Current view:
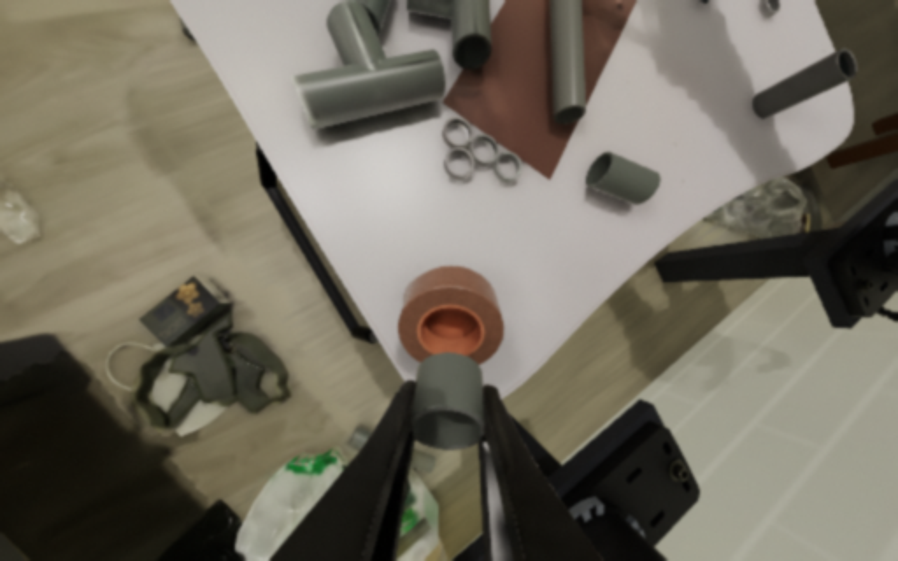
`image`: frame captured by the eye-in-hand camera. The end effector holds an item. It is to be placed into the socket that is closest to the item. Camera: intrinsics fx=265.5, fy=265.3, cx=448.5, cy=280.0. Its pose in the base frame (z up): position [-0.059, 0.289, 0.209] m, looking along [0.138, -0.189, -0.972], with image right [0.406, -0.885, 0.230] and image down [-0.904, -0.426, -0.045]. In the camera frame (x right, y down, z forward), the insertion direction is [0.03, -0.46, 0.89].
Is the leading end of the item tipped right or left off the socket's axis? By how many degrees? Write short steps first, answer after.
Leading end at (449,374)
20 mm back along its center line: (447,424)
If it were straight, that would be at (447,421)
The difference has a component of 0.4 px left
At about 3.01 px/mm, that's 0.4 / 3.01 = 0.1 mm
Its back end leans asin(0.1 / 20) = 0° that way
=> 0°
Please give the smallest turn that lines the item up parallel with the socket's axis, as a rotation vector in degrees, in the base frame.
[-1, 4, -1]
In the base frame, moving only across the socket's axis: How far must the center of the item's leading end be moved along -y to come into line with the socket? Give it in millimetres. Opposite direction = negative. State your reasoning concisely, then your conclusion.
Move right ≈ -0.2 mm, along [0.37, -0.90, 0.24]
Move farther from the camera ≈ 0.0 mm, along [-0.75, -0.44, -0.49]
y: -0.2 × -0.9 + 0.0 × -0.44 = 0.2 mm
=> -0.2
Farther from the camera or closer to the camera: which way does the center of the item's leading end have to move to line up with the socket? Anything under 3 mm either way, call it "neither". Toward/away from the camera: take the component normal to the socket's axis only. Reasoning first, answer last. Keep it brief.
Leading end at (449,374), socket at (450,333)
Gap along the axis ≈ 26.1 mm
Pushed straight in, it lands at (451,333)
Its miss has a component of 0.0 px farther from the camera
Scale that way ≈ 1.65 px/mm
Offset = 0.0 / 1.65 = 0.0 mm
=> neither
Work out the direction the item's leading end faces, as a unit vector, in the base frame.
[0.61, 0.03, -0.79]
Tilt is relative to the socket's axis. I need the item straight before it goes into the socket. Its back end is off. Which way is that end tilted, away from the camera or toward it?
Away from the camera.
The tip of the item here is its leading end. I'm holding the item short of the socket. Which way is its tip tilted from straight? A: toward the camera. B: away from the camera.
A
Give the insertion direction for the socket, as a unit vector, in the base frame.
[0.55, 0.00, -0.84]
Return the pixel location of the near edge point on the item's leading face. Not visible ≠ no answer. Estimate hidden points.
(450,351)
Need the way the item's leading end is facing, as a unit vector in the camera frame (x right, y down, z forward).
[0.04, -0.53, 0.85]
